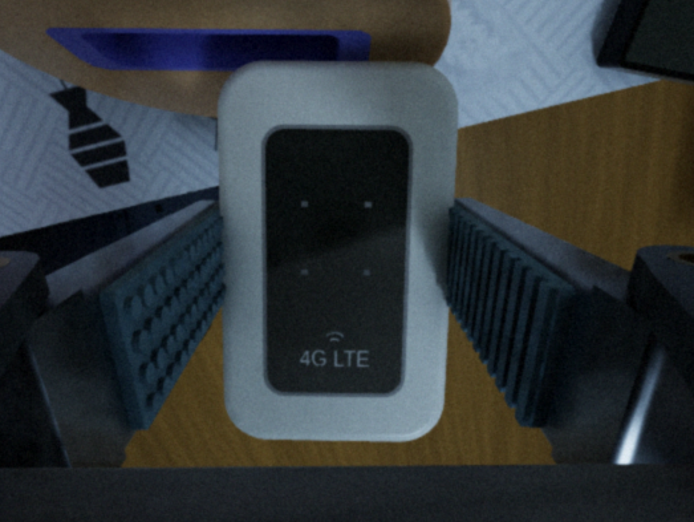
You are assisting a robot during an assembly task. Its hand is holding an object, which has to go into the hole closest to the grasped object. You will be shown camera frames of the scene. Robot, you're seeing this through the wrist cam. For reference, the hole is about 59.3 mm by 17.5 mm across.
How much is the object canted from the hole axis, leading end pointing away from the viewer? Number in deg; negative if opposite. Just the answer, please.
-1

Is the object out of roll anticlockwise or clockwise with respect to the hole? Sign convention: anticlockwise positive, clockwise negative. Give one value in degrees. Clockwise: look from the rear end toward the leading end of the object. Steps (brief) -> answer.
Across its leading end, its midline runs from (245,69) to (431,70)
Matched to the hole, that would run from (245,69) to (431,70)
So it's rolled about 0°
Final answer: 0

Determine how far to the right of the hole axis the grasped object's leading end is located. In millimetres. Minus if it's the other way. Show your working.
Leading end at (338,69), hole at (218,52)
Gap along the axis ≈ 3.8 mm
Pushed straight in, it lands at (338,53)
Its miss has a component of 120.6 px to the right
Scale that way ≈ 4.17 px/mm
Offset = 120.6 / 4.17 = 28.9 mm
Final answer: 28.9

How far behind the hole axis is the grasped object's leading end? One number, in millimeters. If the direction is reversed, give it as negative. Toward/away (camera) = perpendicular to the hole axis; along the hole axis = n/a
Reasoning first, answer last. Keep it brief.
Leading end at (338,69), hole at (218,52)
Gap along the axis ≈ 3.8 mm
Pushed straight in, it lands at (338,53)
Its miss has a component of 8.2 px toward the viewer
Scale that way ≈ 1.9 px/mm
Offset = 8.2 / 1.9 = 4.3 mm
Final answer: -4.3

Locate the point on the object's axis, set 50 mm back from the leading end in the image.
(335,275)

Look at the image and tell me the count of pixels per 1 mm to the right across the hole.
4.2

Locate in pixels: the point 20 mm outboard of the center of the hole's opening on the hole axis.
(219,137)

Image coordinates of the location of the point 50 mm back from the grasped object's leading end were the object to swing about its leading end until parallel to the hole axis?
(334,275)

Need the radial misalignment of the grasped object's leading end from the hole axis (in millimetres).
29.2 mm
